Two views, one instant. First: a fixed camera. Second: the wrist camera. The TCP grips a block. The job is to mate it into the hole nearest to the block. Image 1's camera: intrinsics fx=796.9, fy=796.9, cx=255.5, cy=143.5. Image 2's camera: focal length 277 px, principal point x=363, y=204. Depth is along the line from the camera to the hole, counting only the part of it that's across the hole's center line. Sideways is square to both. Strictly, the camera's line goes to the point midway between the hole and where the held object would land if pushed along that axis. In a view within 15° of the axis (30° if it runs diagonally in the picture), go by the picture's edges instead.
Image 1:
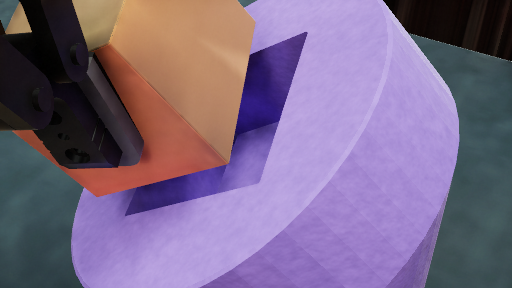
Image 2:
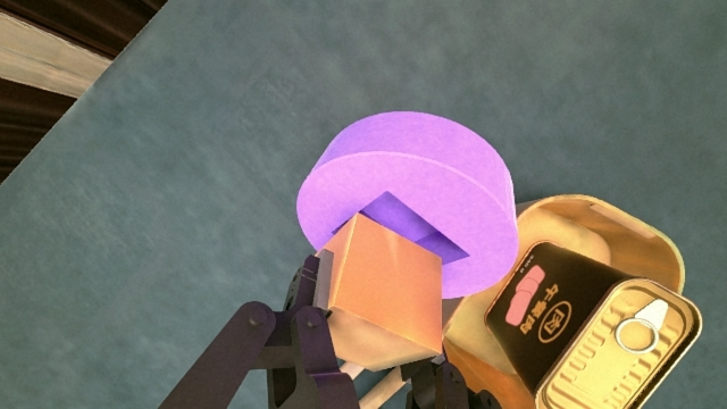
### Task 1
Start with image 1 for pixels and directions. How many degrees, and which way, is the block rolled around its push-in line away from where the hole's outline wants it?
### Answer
4° counterclockwise.
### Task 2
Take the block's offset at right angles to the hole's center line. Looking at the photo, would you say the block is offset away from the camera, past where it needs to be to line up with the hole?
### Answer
Yes
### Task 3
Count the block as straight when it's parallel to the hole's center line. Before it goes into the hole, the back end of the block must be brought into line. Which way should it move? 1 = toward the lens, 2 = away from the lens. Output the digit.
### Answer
2
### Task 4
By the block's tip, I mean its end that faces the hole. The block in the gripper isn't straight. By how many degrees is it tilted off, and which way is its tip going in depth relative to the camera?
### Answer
8°, tip away from the camera
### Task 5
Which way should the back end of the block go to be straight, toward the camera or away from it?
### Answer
Away from the camera, by 8°.
